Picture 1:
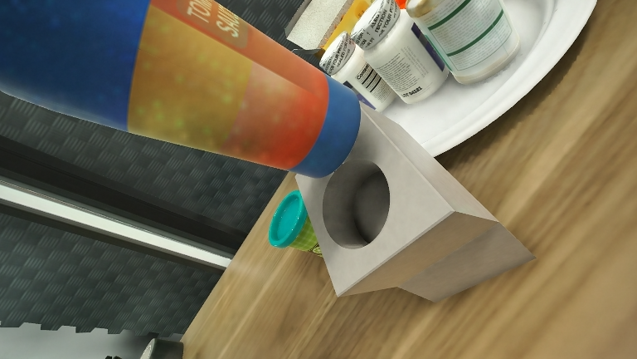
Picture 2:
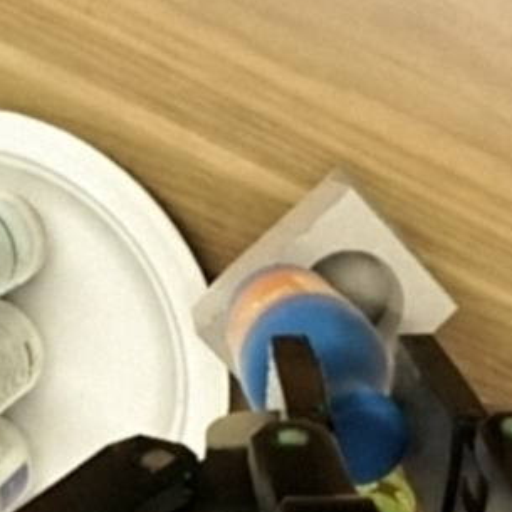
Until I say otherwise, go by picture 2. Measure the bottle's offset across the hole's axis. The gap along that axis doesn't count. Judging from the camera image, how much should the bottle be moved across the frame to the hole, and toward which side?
22.3 mm toward the right

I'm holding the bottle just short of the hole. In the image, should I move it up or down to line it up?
up
